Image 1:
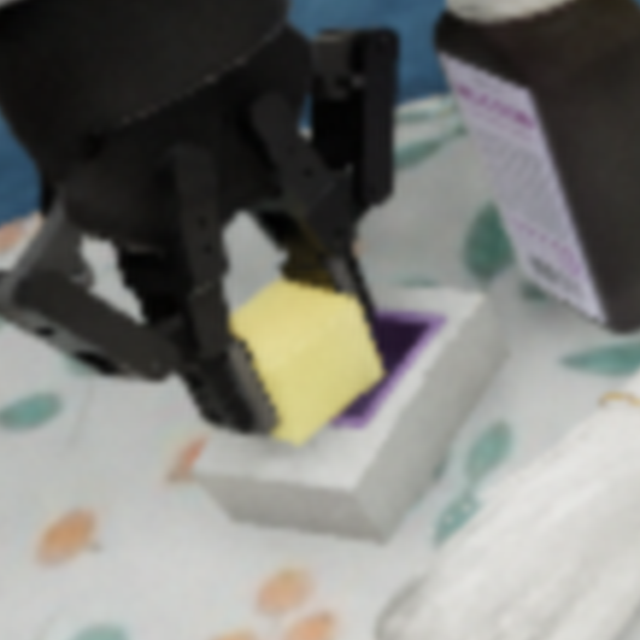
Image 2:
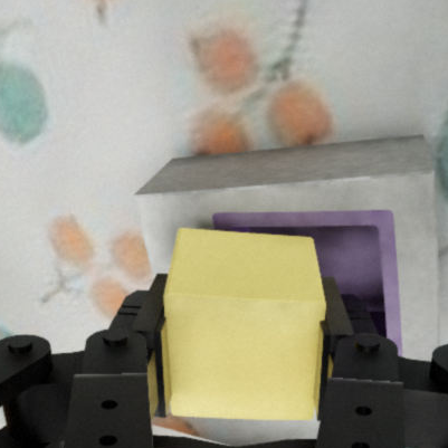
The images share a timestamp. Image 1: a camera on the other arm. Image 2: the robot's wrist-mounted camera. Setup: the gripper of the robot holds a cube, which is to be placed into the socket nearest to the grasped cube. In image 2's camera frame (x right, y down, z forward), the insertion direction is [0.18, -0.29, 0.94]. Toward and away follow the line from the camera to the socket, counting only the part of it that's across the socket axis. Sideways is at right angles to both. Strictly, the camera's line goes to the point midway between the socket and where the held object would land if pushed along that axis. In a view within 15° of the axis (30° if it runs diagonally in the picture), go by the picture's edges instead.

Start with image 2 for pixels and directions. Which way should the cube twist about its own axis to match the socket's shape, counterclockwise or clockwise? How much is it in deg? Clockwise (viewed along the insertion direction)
9.8° counterclockwise
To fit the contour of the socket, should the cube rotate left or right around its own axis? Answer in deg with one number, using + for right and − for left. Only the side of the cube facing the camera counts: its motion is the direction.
-9.8
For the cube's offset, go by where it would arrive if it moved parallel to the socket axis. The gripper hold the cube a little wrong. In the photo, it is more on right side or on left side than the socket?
Left side
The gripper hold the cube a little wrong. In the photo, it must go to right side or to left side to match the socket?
Right side
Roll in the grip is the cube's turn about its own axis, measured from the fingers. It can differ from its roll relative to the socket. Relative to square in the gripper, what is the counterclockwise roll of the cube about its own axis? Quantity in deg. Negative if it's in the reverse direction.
0.2
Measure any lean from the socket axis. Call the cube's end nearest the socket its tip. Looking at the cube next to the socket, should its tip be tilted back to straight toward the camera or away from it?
Its tip should be tilted back toward the camera.
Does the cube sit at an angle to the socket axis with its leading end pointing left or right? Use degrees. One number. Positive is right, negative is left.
-10.5
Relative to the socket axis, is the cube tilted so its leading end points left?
Yes
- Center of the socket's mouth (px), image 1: [344, 364]
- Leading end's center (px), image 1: [301, 397]
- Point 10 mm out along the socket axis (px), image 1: [333, 346]
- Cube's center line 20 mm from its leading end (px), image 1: [285, 353]
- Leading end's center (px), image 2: [245, 290]
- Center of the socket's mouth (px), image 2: [311, 291]
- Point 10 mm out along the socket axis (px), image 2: [307, 310]
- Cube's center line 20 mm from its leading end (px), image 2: [243, 330]
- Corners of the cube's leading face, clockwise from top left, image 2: [177, 226], [314, 228], [307, 346], [183, 344]
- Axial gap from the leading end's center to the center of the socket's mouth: 4.2 mm
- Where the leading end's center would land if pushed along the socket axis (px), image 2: [248, 283]
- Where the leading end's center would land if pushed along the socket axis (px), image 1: [306, 405]
